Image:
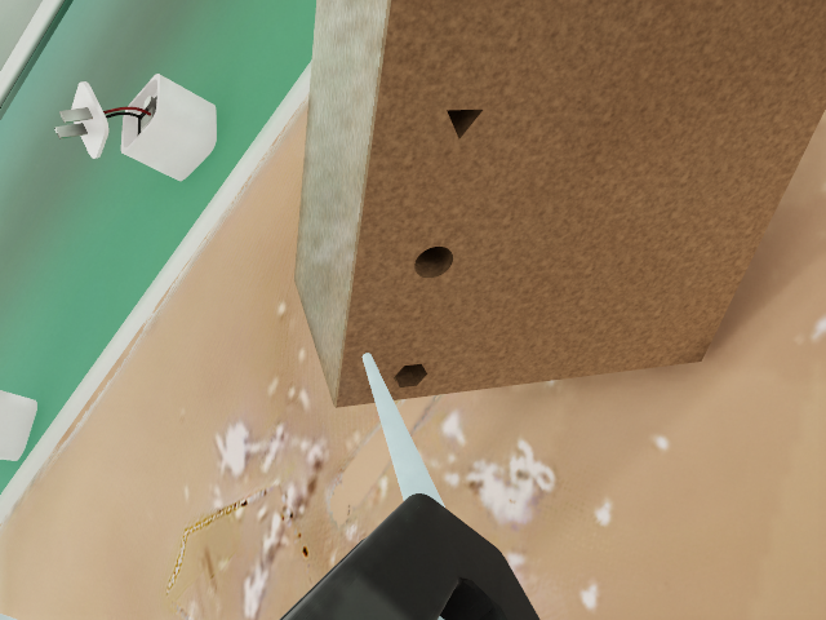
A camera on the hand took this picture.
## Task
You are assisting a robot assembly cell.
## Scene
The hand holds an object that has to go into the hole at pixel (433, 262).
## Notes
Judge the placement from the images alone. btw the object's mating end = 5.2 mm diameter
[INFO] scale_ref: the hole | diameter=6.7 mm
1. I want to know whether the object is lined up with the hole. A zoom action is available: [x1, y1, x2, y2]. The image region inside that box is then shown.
[160, 60, 530, 430]
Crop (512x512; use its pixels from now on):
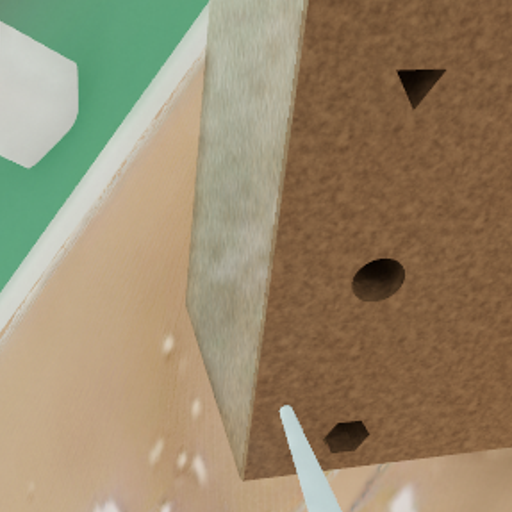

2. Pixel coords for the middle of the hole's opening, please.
x=378, y=280

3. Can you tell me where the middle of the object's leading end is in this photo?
x=285, y=410

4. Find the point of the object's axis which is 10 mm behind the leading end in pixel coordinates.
x=310, y=475

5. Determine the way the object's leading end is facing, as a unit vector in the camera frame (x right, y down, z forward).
[-0.30, -0.65, 0.70]

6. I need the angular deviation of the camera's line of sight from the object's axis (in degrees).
47

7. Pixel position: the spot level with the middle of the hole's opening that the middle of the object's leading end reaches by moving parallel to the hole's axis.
x=254, y=325

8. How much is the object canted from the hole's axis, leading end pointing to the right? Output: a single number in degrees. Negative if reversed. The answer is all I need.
-1

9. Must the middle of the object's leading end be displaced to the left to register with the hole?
no

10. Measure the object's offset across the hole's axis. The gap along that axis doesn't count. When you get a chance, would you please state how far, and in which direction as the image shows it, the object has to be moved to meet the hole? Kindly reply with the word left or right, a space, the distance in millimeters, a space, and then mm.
right 15.7 mm
